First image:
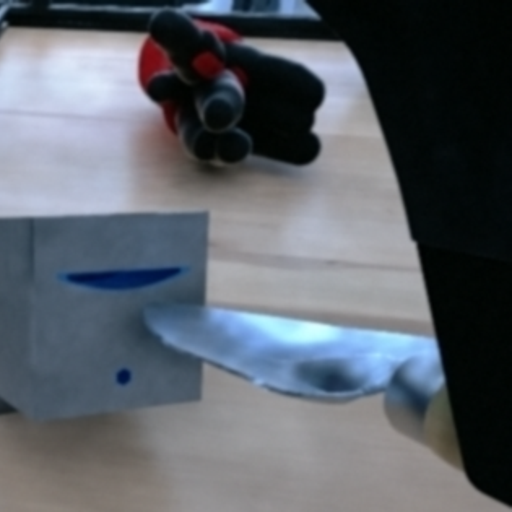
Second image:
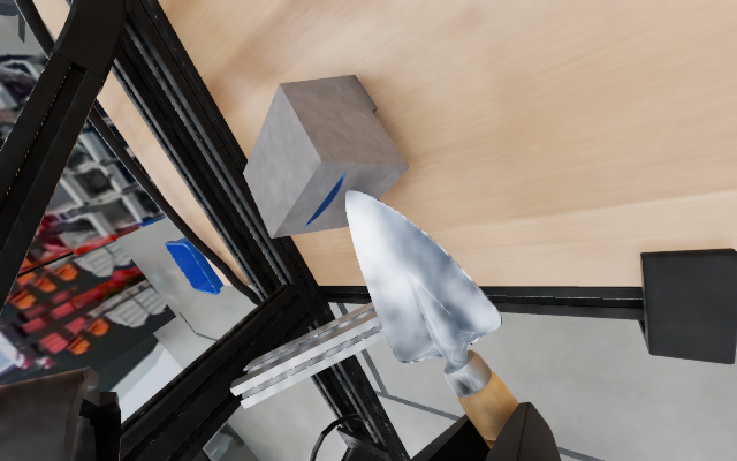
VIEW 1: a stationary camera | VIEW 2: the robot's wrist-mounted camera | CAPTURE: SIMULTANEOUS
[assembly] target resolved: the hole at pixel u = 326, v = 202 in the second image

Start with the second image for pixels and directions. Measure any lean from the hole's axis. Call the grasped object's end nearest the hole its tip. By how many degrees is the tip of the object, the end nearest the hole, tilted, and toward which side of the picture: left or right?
6° to the left

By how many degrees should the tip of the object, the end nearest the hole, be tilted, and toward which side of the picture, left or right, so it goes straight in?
6° to the right

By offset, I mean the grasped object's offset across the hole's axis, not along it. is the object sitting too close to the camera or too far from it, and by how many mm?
too close to the camera, 1 mm

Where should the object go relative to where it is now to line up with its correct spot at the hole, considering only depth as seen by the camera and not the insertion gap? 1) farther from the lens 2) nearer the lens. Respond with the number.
1

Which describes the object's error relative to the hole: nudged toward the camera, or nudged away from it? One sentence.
It's nudged toward the camera.

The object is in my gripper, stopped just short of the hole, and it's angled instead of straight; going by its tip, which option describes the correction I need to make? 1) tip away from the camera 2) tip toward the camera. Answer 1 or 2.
1

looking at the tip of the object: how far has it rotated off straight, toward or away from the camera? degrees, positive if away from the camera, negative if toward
-4°

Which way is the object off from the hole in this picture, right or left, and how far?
Right, 10 mm
